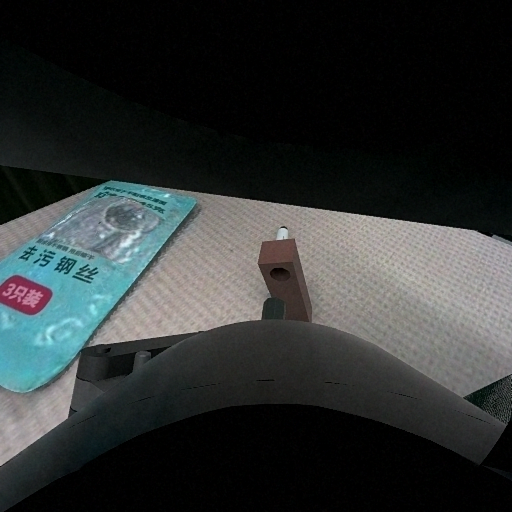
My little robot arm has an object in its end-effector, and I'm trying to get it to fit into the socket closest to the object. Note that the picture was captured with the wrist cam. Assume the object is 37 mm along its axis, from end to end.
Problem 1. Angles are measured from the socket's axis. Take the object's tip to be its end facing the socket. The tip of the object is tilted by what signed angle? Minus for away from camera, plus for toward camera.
-7°
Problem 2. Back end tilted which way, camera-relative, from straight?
Toward the camera.
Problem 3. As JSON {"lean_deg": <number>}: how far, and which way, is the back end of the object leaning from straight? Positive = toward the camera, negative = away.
{"lean_deg": 7}
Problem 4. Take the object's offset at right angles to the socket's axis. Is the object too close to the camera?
Yes.
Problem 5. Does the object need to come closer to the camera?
No.
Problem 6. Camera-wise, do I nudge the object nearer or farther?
farther
